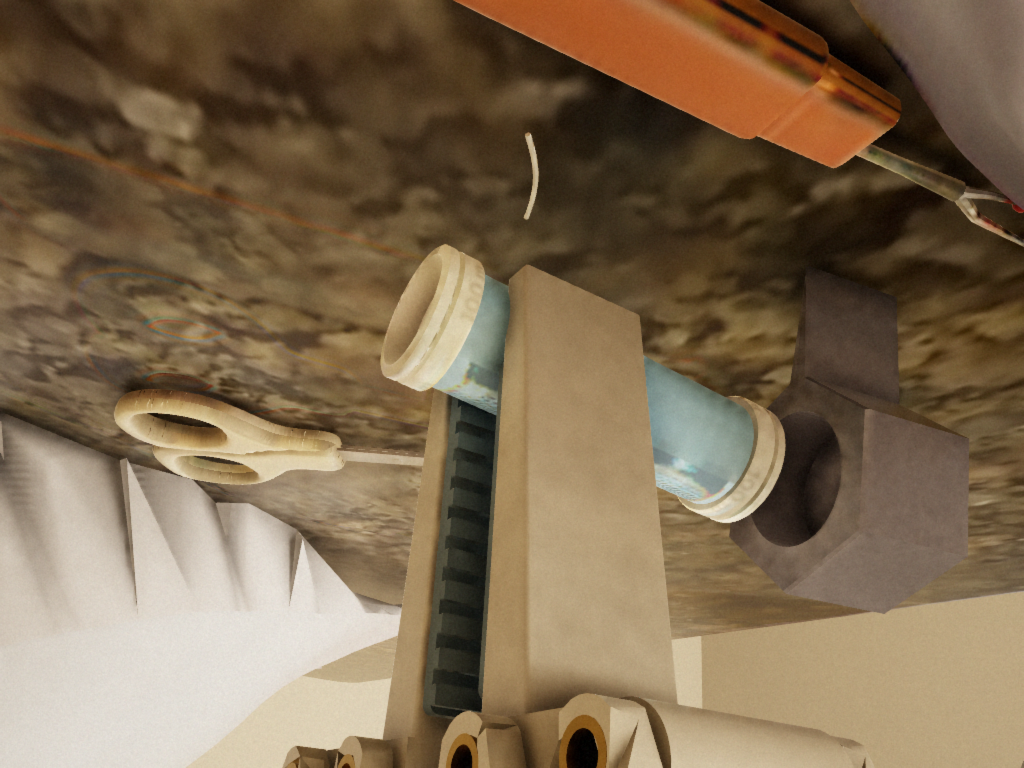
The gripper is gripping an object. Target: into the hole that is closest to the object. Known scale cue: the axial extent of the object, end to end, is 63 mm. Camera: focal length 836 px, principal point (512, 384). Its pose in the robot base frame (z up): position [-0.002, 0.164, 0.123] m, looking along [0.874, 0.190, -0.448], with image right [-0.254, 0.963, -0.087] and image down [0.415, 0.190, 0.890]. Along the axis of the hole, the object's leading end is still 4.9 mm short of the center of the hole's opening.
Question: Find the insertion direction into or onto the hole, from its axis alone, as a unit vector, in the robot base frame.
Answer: [0.14, 0.99, 0.00]
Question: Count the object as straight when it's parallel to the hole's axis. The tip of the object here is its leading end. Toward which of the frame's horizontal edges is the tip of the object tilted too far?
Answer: Toward the bottom edge
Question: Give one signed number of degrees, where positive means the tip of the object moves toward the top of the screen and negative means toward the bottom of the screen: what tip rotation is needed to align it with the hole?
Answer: 9
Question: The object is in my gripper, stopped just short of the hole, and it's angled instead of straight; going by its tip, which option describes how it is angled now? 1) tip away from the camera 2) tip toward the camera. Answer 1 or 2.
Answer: 1
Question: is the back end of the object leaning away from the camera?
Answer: no
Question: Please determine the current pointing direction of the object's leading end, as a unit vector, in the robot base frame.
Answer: [0.27, 0.96, 0.11]
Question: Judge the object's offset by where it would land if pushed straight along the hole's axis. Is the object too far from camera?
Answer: Yes
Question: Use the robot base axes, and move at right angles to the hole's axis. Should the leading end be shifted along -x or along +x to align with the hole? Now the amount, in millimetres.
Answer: 6.3 mm -x
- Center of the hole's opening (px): (791, 478)
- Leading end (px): (739, 465)
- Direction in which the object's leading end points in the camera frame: [0.84, 0.39, 0.37]
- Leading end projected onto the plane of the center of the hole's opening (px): (764, 471)
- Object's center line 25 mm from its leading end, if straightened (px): (605, 431)
